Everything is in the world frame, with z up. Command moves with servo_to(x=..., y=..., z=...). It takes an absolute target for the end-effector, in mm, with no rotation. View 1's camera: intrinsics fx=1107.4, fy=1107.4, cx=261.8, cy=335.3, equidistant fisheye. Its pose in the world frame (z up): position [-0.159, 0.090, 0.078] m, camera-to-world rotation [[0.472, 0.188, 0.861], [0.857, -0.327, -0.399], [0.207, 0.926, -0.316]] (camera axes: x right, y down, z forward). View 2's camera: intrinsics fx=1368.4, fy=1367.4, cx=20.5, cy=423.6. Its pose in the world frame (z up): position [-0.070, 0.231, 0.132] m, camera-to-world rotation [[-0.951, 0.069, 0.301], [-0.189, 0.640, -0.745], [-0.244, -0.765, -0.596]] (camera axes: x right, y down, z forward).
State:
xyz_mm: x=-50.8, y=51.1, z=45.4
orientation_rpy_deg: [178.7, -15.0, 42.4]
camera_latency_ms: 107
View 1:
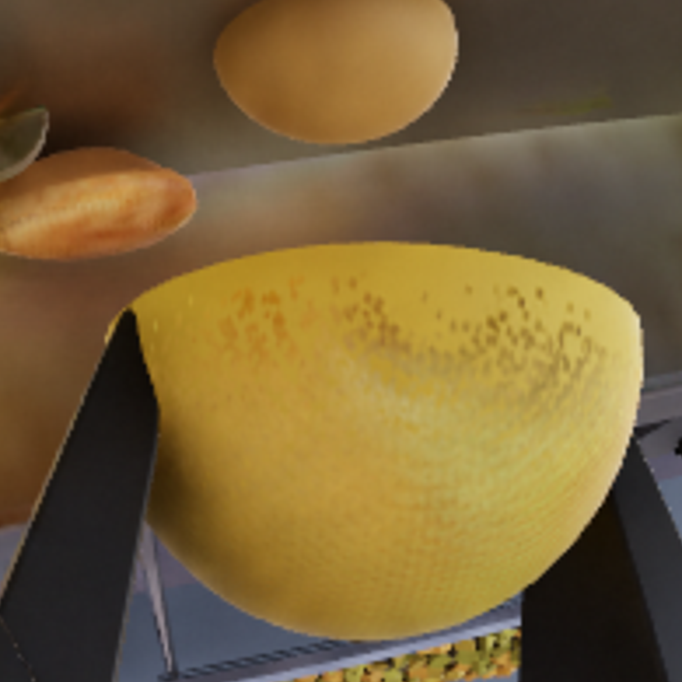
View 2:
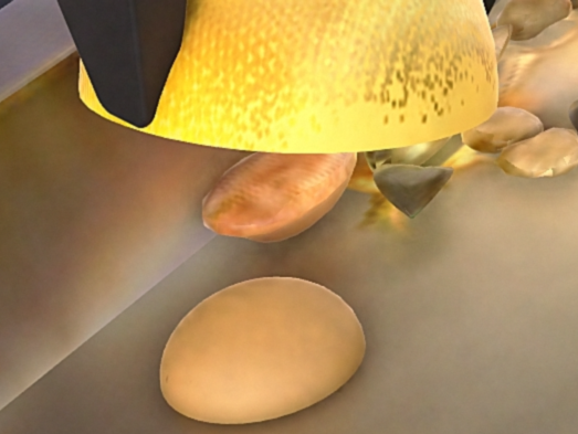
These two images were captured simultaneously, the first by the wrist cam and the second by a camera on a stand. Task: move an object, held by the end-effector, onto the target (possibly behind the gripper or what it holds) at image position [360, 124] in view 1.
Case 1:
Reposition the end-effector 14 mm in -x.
servo_to(x=-64.8, y=51.1, z=45.4)
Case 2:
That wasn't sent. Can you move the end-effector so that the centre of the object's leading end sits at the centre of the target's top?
servo_to(x=-43.0, y=54.4, z=13.3)
